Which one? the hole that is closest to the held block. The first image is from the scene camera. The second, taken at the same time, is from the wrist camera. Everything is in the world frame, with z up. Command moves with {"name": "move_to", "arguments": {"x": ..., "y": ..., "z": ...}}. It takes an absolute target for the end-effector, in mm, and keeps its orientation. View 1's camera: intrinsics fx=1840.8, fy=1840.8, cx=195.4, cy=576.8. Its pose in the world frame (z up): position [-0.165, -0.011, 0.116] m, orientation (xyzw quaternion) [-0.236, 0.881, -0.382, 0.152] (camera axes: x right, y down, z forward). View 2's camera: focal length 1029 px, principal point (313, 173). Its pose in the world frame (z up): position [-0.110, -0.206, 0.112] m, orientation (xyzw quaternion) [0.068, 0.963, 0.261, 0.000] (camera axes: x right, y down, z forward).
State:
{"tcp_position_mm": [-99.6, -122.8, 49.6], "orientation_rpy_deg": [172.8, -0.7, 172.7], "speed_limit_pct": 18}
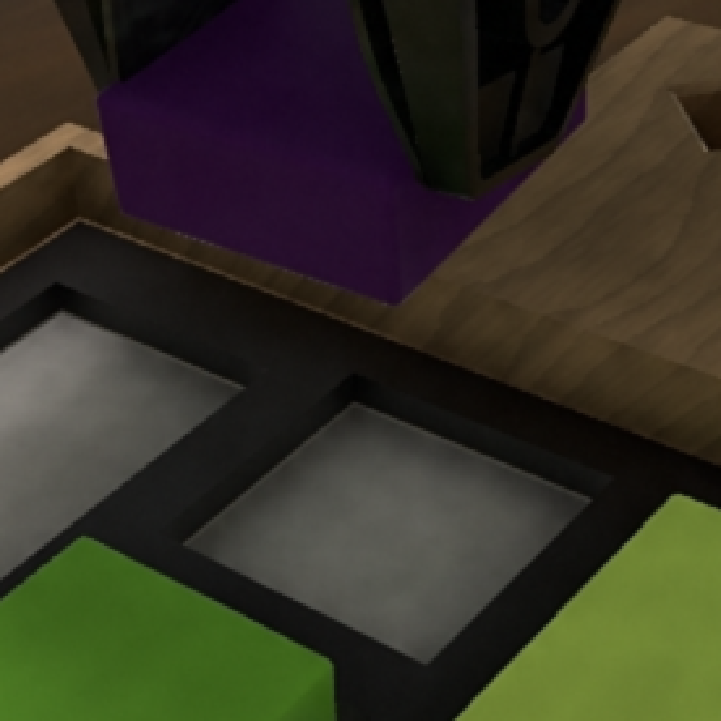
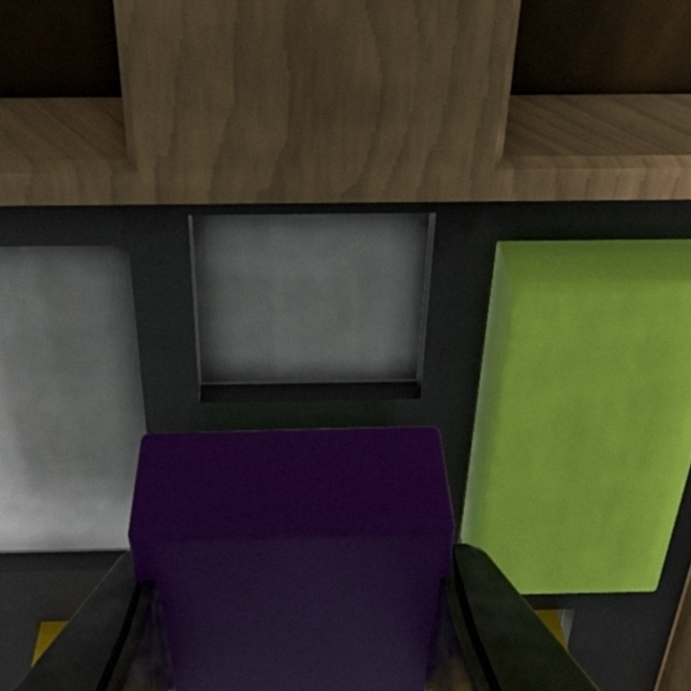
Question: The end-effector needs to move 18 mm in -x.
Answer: {"name": "move_to", "arguments": {"x": -117.6, "y": -122.8, "z": 49.6}}
